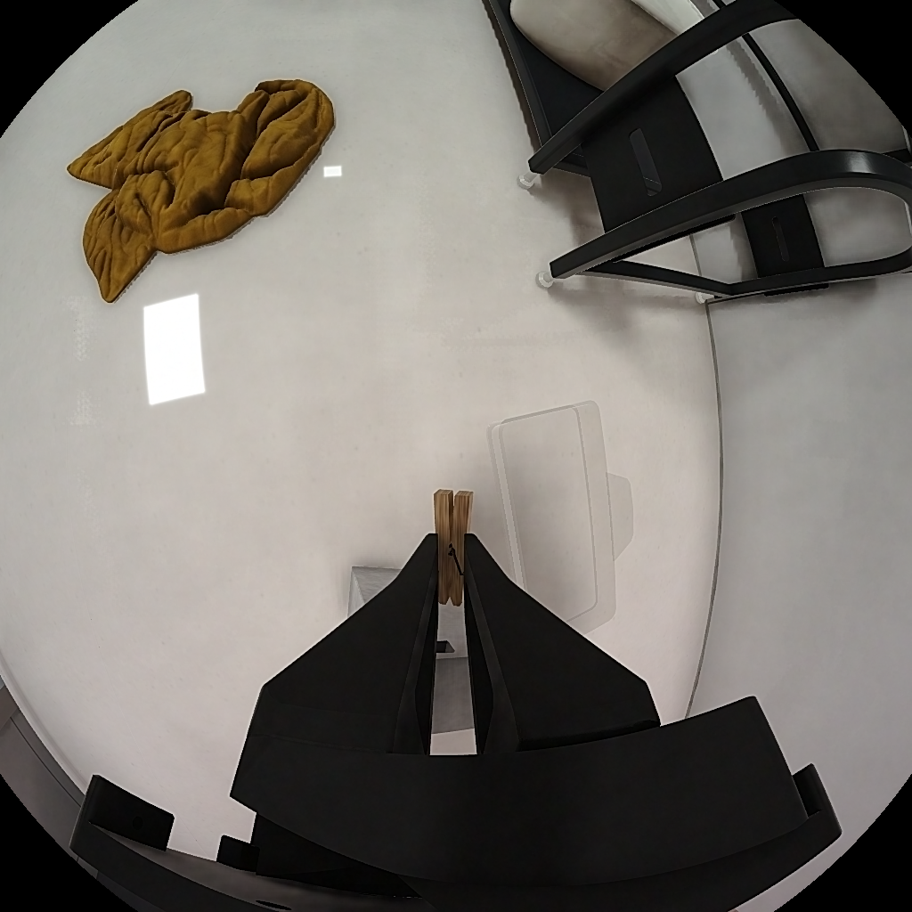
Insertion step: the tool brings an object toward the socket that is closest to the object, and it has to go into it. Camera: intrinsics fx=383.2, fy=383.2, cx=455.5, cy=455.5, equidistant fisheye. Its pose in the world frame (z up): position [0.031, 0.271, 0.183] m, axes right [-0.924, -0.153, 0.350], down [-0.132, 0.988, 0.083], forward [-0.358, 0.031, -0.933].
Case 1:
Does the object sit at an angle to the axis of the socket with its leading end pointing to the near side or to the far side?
Far side
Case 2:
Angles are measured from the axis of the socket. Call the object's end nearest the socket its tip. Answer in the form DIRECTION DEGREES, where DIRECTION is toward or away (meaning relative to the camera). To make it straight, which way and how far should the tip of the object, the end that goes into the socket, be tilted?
toward 6.6
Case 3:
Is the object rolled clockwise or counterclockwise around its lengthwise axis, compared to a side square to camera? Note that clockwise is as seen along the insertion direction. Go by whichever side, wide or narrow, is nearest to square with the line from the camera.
Clockwise
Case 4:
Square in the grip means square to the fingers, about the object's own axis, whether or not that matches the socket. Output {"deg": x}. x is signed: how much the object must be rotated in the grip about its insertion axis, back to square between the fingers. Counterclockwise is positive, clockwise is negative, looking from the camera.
{"deg": 13.4}
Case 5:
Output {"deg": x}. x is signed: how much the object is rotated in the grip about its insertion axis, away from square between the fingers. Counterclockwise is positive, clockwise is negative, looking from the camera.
{"deg": -13.4}
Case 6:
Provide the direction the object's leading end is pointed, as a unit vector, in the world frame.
[-0.16, 0.99, -0.06]
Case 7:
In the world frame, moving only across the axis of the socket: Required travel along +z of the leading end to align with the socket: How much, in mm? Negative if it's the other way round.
0.9
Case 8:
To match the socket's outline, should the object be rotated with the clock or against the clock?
against
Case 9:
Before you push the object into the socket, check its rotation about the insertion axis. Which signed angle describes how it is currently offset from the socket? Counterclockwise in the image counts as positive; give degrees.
-32.8°
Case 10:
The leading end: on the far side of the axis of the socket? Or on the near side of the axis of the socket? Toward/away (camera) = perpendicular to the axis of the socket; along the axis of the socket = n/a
Far side
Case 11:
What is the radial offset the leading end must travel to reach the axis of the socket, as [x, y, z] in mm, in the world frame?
[2.4, 0.0, 0.9]
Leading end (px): [451, 600]
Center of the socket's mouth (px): [438, 647]
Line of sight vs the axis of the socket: 59.6°
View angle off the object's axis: 60.3°
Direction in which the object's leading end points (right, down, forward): [-0.02, 0.99, 0.14]
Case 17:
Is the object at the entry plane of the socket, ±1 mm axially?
No
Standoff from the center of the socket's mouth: 17.4 mm
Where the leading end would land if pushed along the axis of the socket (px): [443, 645]
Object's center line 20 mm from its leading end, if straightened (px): [461, 543]
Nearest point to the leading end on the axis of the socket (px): [445, 602]
